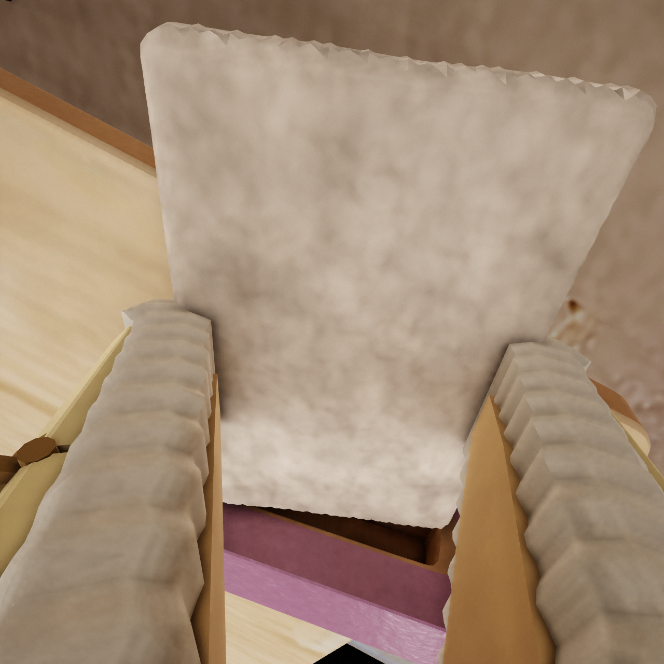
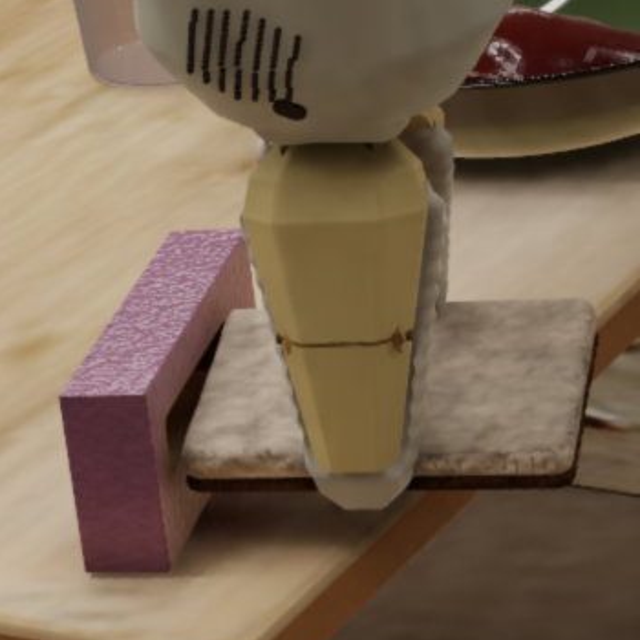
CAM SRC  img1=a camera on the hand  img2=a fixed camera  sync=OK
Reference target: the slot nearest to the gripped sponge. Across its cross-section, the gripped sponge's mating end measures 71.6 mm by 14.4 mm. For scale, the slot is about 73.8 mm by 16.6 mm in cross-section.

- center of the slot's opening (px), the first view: (317, 499)
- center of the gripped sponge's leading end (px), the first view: (326, 497)
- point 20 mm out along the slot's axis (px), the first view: (324, 456)
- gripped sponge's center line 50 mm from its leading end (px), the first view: (348, 365)
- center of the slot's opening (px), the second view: (199, 392)
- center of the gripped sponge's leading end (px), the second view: (204, 398)
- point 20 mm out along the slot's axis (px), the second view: (269, 391)
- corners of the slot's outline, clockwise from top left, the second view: (225, 315), (232, 368), (171, 476), (163, 419)
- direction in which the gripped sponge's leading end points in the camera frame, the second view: [-0.95, 0.03, 0.30]
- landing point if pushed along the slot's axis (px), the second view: (197, 398)
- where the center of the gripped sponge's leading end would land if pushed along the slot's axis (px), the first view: (325, 500)
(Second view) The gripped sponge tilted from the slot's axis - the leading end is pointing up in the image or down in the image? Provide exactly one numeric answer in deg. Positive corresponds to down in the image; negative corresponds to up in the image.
0
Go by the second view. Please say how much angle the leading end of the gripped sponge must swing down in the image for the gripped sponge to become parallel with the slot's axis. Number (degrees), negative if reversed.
0
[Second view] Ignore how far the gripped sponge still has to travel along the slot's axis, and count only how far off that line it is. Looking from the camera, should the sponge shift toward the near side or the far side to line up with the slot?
Far side
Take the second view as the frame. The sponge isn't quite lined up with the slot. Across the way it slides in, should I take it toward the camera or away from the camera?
away
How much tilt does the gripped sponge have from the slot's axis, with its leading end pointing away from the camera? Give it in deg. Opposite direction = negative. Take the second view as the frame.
-1
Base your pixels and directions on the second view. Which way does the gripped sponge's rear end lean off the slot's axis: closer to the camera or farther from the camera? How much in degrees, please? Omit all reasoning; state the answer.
farther, 1 deg
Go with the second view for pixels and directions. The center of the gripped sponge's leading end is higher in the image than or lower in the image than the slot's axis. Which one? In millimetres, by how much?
lower, 1.5 mm
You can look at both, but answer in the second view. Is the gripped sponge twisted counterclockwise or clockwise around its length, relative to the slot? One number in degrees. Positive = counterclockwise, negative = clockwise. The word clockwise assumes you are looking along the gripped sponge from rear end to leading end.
12
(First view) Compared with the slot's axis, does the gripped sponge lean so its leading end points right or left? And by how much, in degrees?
right, 1 deg
